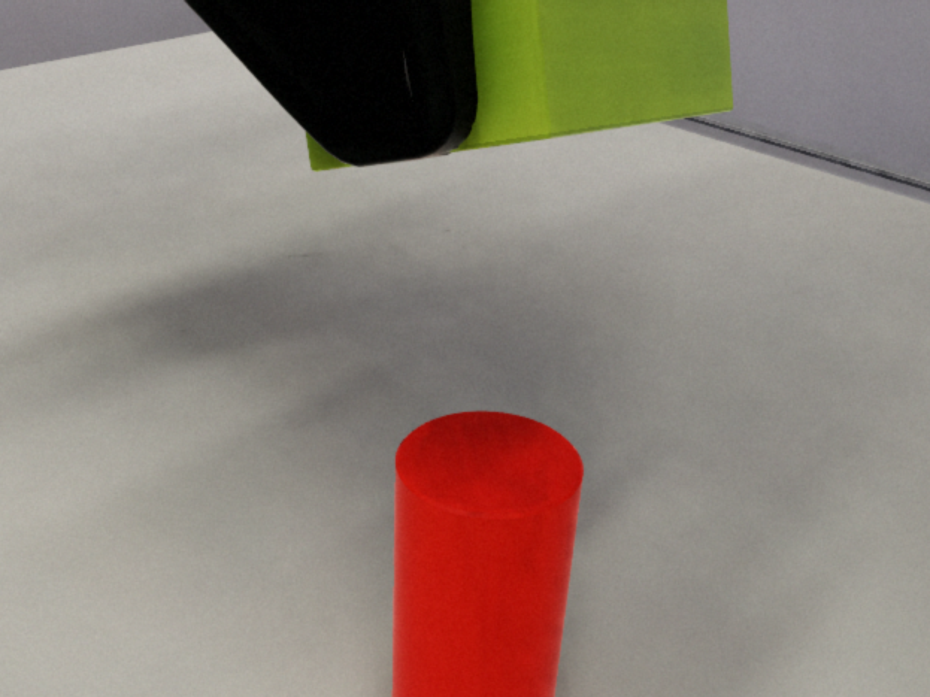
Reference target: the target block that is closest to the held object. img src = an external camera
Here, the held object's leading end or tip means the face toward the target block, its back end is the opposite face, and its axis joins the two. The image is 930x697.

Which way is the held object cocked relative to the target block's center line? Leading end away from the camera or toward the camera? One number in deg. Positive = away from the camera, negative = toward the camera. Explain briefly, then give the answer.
If it were straight, the held object would be seen about 72° from end-on
It's seen about 90° from end-on
Its back end leans 90 - 72 = 18° away from the camera, so its leading end points toward the camera
Answer: -18

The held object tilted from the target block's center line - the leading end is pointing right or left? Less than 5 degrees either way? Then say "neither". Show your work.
Leading end at [543, 138]
10 mm back along its center line: [534, 41]
If it were straight, that would be at [552, 42]
The difference has a component of 17.8 px left
At about 9.7 px/mm, that's 17.8 / 9.7 = 1.8 mm
Its back end leans asin(1.8 / 10) = 10° that way, so its leading end points right
Answer: right

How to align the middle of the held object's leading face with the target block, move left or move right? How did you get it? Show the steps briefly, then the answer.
Leading end at [543, 138], target block at [488, 459]
Gap along the axis ≈ 43.3 mm
Pushed straight on, it lands at [515, 468]
Its miss has a component of 27.1 px right
Scale that way ≈ 7.76 px/mm
Offset = 27.1 / 7.76 = 3.5 mm
Answer: left

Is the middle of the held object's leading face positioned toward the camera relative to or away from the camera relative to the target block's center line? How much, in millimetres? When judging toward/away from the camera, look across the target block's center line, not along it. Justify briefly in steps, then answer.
Leading end at [543, 138], target block at [488, 459]
Gap along the axis ≈ 43.3 mm
Pushed straight on, it lands at [515, 468]
Its miss has a component of 6.9 px toward the camera
Scale that way ≈ 4.37 px/mm
Offset = 6.9 / 4.37 = 1.6 mm
Answer: toward, 1.6 mm

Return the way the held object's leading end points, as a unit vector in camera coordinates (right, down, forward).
[0.14, 0.96, 0.24]
